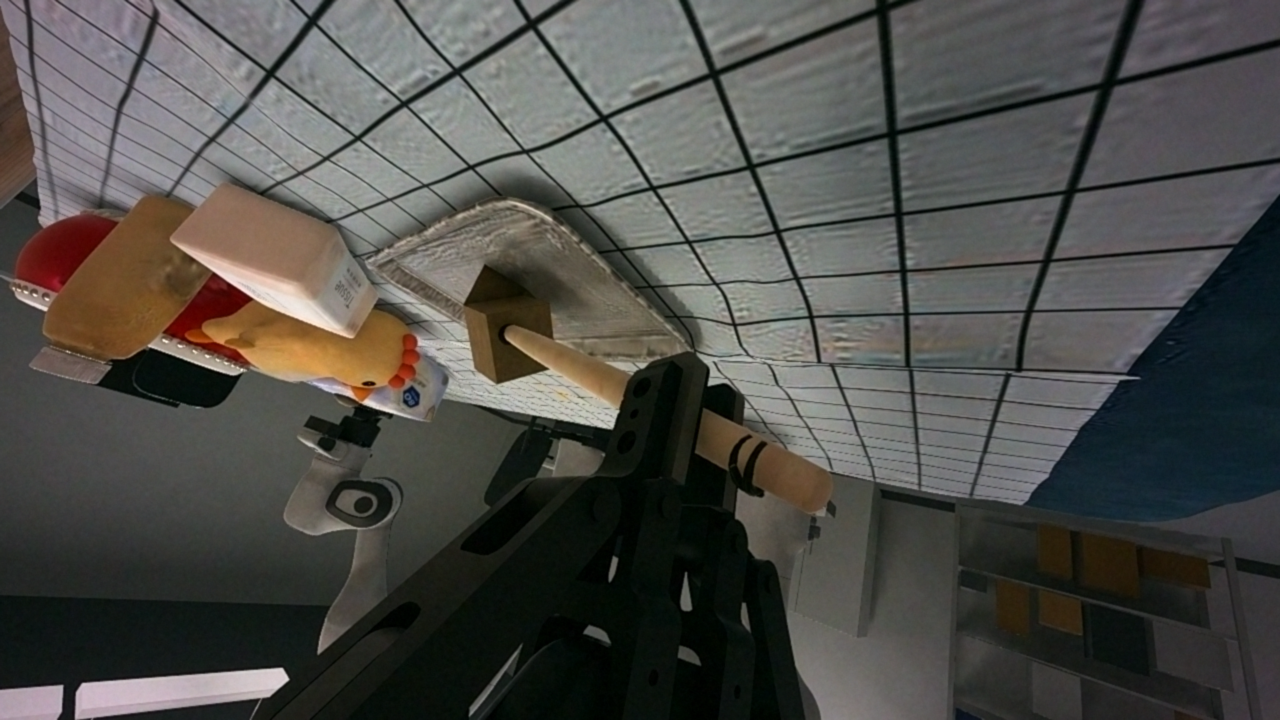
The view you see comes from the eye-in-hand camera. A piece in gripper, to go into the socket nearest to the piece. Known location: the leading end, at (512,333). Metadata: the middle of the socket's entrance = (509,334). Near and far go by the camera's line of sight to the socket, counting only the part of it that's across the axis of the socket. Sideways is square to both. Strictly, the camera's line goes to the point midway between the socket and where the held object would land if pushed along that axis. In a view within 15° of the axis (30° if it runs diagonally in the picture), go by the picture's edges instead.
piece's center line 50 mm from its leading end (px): (535,345)
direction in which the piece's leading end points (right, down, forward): [-0.52, -0.19, 0.83]
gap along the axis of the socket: 4.0 mm
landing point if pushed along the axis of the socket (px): (510,332)

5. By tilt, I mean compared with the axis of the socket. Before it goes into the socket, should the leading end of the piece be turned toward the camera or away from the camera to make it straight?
toward

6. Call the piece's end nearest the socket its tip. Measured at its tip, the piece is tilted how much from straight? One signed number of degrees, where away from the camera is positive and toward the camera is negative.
+9.5°

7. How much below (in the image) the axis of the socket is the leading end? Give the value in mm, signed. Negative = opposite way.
-1.7

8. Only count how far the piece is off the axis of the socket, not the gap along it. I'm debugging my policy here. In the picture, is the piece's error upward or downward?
Upward
